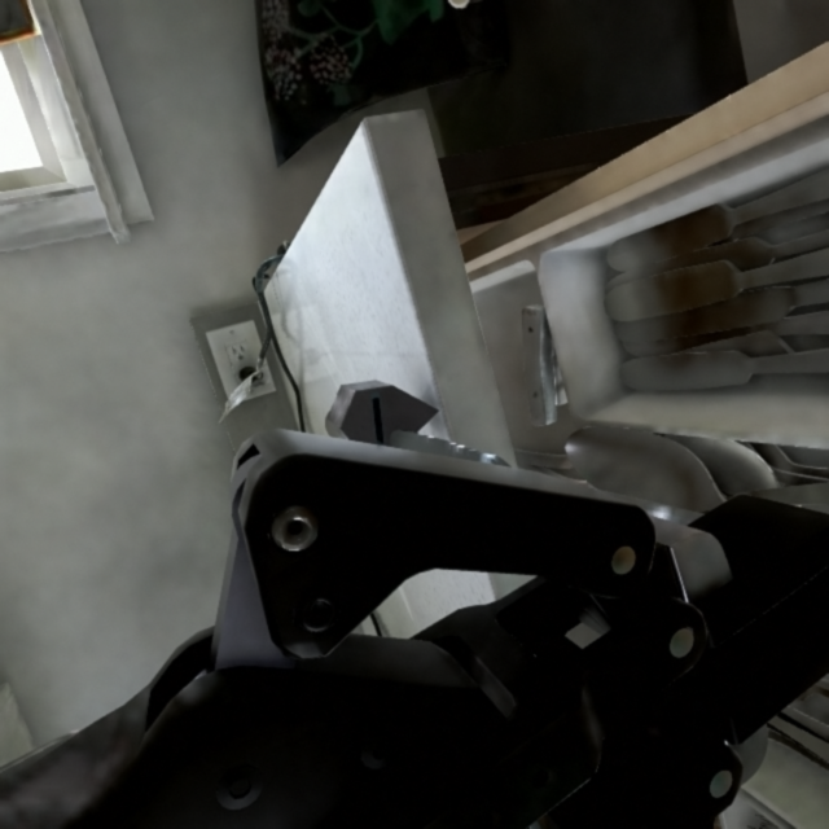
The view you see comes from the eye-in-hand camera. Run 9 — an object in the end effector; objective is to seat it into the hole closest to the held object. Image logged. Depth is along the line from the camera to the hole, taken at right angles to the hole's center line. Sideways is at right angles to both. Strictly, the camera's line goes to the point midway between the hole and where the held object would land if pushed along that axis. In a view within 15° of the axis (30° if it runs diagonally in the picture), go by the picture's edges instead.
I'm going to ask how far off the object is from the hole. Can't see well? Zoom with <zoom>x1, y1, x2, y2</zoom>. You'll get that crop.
<zoom>290, 330, 450, 490</zoom>
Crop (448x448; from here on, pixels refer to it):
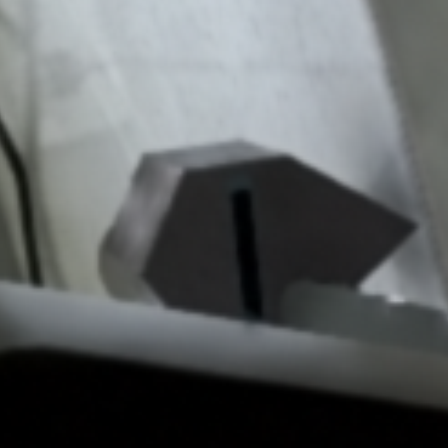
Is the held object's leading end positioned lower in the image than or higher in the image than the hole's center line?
lower
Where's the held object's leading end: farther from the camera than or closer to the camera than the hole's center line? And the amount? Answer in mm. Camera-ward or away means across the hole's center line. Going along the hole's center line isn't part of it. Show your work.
Leading end at (286, 325), hole at (247, 256)
Gap along the axis ≈ 15.5 mm
Pushed straight in, it lands at (258, 308)
Its miss has a component of 35.6 px farther from the camera
Scale that way ≈ 4.9 px/mm
Offset = 35.6 / 4.9 = 7.3 mm
So: farther, 7.3 mm
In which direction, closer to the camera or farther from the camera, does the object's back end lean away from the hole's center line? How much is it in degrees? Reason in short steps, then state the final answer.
Leading end at (286, 325)
10 mm back along its center line: (310, 333)
If it were straight, that would be at (305, 337)
The difference has a component of 2.4 px farther from the camera
At about 5.19 px/mm, that's 2.4 / 5.19 = 0.5 mm
Its back end leans asin(0.5 / 10) = 3° that way, so its leading end points closer to the camera
So: farther, 3 degrees
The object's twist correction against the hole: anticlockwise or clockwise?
The twist correction is clockwise.
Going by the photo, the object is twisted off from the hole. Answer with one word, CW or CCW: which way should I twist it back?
CW
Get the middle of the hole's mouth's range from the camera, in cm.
29.4 cm
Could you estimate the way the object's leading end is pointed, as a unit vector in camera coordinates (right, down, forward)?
[-0.46, -0.09, 0.88]
